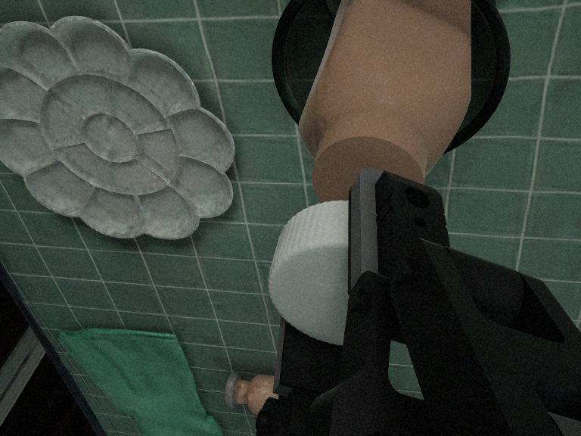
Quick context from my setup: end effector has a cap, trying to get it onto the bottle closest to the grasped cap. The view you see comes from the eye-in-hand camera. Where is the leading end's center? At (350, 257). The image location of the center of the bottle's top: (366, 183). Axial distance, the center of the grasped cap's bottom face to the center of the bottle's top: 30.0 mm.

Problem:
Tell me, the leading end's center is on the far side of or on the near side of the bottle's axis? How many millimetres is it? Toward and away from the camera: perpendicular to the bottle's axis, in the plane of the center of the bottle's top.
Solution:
2 mm to the far side

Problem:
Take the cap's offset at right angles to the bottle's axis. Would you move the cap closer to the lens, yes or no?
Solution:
Yes

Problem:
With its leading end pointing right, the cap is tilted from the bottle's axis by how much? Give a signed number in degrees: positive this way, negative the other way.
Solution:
-1

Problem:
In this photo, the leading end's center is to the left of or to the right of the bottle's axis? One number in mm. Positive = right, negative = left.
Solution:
0

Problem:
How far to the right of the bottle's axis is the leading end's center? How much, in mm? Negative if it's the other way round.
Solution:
0

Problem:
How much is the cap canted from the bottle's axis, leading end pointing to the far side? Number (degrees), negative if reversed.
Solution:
1
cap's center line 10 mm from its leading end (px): (346, 283)
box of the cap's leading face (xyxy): [278, 199, 426, 306]
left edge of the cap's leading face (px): (278, 243)
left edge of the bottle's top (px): (311, 173)
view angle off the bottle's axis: 39°
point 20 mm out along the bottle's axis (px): (358, 227)
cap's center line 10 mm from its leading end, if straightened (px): (345, 284)
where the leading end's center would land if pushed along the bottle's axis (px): (364, 188)
